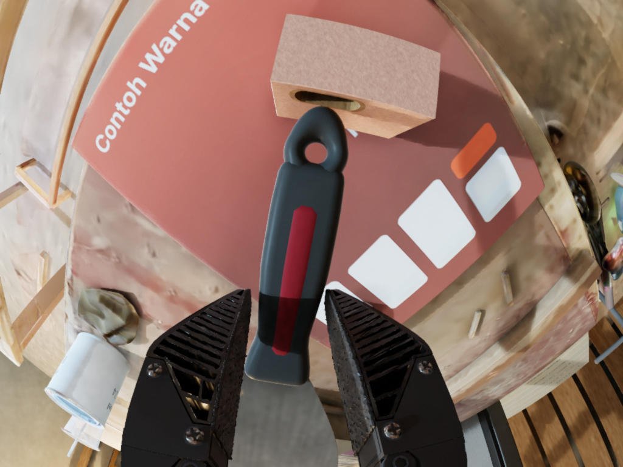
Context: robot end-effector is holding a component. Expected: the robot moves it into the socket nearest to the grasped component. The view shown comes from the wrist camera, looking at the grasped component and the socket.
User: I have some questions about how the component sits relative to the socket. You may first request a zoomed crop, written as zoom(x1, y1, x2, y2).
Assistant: zoom(150, 10, 470, 330)
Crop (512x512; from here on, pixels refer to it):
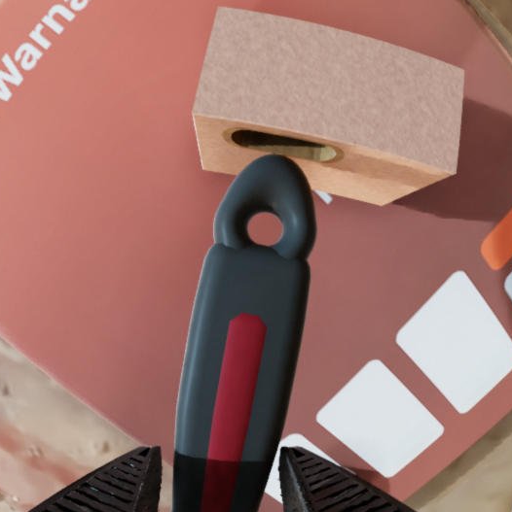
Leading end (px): [279, 155]
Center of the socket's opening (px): [283, 145]
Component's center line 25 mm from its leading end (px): [262, 244]
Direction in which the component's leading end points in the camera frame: [0.18, -0.98, -0.11]
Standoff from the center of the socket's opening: 2.3 mm
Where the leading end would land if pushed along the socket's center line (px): [280, 147]

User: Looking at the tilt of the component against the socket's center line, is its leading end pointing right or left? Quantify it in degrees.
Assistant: 0°

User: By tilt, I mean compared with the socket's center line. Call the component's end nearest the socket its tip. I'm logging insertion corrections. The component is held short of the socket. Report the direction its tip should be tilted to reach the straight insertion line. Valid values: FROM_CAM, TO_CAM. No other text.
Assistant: TO_CAM

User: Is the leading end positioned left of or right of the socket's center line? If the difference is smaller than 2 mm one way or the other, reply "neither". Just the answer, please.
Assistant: neither
